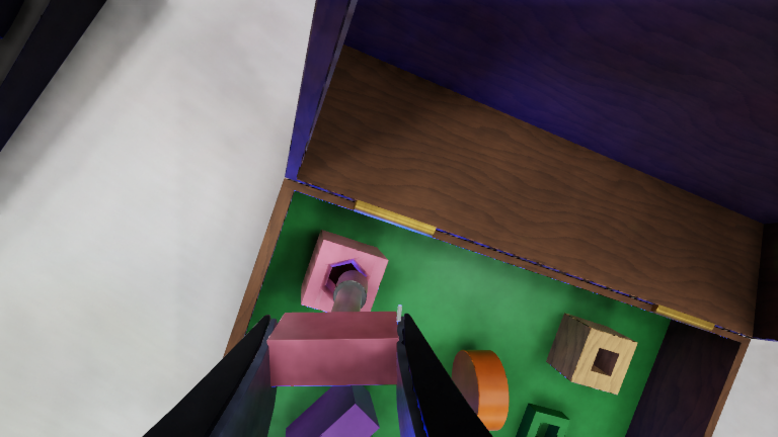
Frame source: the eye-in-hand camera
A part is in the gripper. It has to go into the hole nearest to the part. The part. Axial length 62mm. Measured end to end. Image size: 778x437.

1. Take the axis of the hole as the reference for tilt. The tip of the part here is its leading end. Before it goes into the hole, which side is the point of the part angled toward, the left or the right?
It's angled toward the right.
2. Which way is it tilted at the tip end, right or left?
right
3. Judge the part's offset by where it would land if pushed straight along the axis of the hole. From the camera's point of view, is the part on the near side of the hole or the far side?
The far side.
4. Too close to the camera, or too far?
Too far.
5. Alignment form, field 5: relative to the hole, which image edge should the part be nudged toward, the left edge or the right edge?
Left edge
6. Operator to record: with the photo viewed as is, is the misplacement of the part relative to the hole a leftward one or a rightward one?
Rightward
